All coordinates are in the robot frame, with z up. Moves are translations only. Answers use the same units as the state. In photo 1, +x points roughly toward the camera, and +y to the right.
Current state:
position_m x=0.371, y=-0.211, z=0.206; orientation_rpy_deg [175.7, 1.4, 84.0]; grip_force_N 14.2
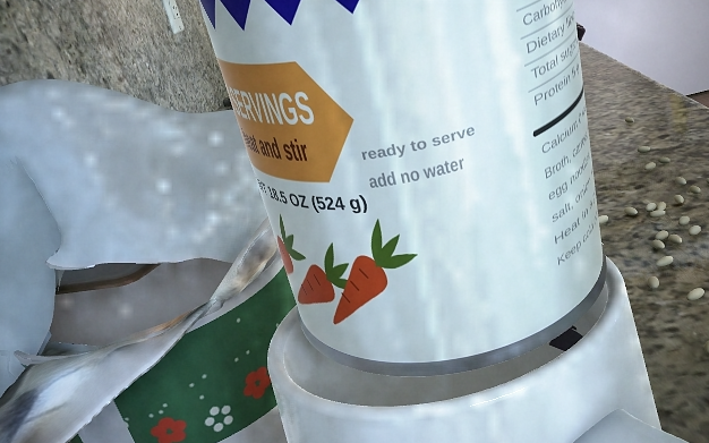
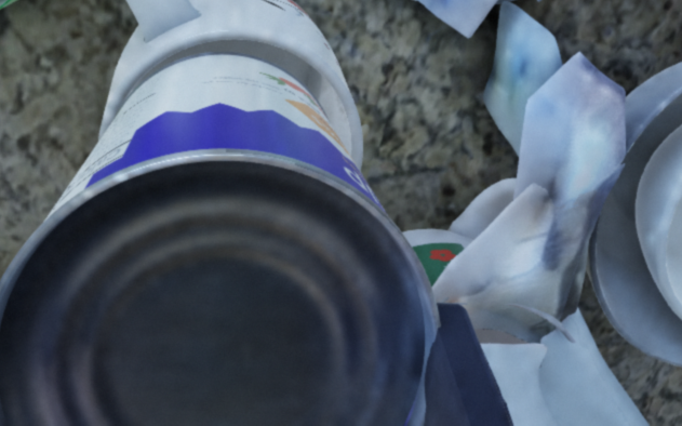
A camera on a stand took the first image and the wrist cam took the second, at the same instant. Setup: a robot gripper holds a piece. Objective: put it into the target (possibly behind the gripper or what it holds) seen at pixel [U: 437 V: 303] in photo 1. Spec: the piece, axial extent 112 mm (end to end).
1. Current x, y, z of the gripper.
x=0.371, y=-0.211, z=0.206

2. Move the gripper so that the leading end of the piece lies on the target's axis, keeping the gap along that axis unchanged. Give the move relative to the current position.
x=0.000, y=-0.004, z=0.000
